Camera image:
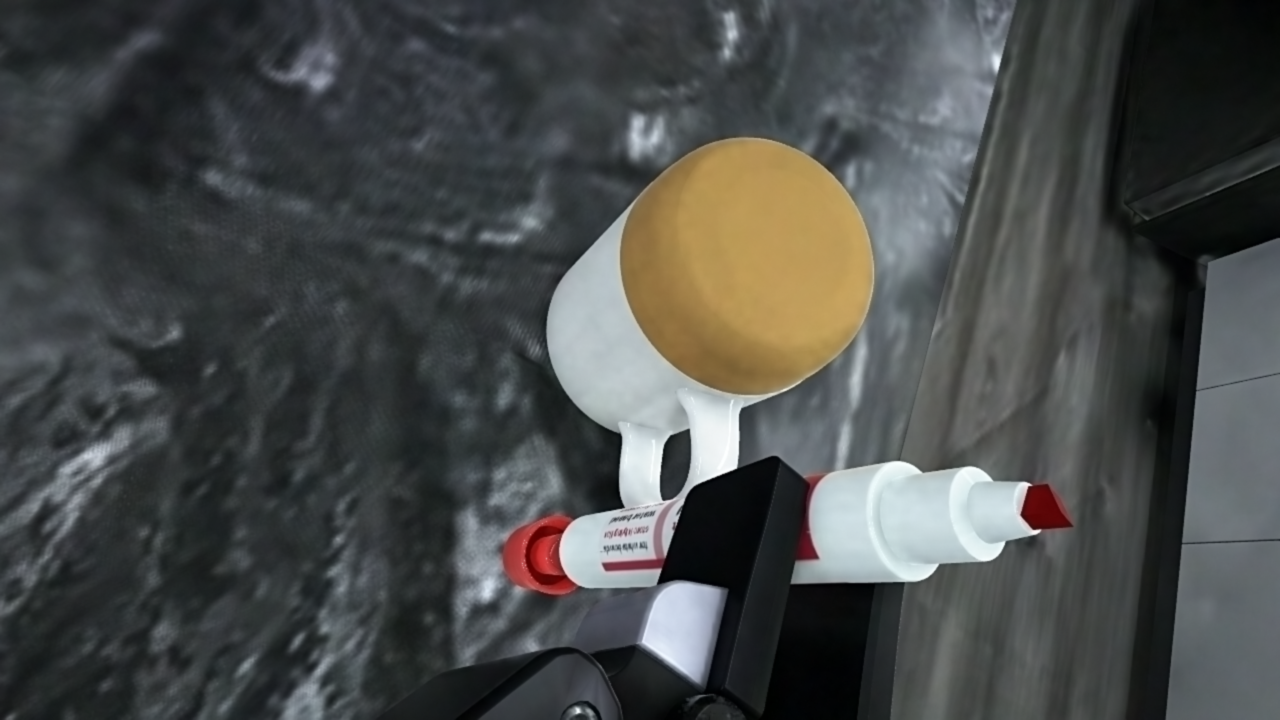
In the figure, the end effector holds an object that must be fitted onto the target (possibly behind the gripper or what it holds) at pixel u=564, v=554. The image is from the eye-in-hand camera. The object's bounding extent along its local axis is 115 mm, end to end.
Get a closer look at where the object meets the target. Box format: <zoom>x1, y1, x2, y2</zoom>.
<zoom>500, 450, 660, 610</zoom>
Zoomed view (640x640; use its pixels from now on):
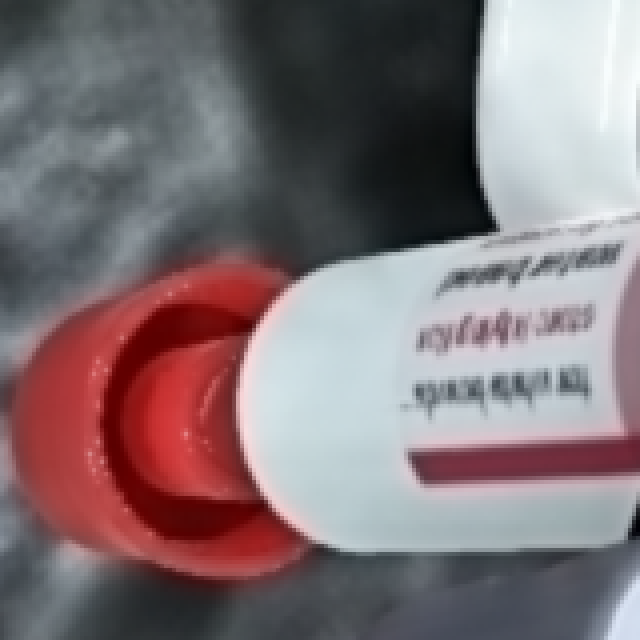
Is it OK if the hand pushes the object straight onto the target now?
No. Swing the object's rear end 10 degrees closer to the camera, pivoting on its leading end. Move the object 5.8 mm closer to the camera. Then push it straight on.
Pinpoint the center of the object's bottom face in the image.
(358, 405)
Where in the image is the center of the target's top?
(256, 416)
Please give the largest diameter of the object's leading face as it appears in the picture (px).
292 px
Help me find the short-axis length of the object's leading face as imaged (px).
246 px
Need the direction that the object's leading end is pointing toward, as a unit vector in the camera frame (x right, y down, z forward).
[-0.54, 0.25, 0.80]
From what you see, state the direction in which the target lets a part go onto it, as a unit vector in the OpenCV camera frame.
[-0.39, 0.25, 0.89]
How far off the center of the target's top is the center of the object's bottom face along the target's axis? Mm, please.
2.0 mm
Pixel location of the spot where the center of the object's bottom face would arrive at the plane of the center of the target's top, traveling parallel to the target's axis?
(347, 405)
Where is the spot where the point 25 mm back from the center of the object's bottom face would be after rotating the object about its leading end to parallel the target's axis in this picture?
(517, 393)
